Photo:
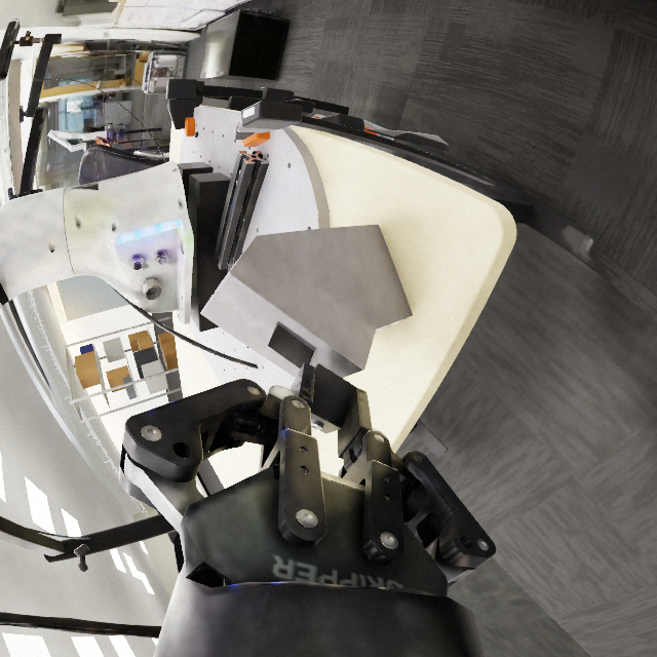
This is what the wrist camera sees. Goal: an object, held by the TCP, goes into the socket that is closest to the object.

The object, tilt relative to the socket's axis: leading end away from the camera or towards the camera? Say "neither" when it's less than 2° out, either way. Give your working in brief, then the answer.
If it were straight, the object would be seen about 63° from end-on
It's seen about 68° from end-on
Its tail end leans 68 - 63 = 5° away from the camera, so its leading end points towards the camera
Answer: towards

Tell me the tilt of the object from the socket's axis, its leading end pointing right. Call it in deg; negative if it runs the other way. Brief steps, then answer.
Leading end at [330, 381]
20 mm back along its center line: [318, 413]
If it were straight, that would be at [319, 412]
The difference has a component of 0.4 px left
At about 1.89 px/mm, that's 0.4 / 1.89 = 0.2 mm
Its tail end leans asin(0.2 / 20) = 1° that way, so its leading end points right
Answer: 1

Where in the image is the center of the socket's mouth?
[292, 349]

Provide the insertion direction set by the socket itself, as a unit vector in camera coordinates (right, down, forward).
[0.29, -0.76, 0.59]

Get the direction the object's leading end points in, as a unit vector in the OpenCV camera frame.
[0.32, -0.80, 0.50]

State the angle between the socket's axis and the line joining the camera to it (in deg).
60°

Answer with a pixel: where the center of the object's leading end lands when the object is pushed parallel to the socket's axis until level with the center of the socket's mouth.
[335, 366]
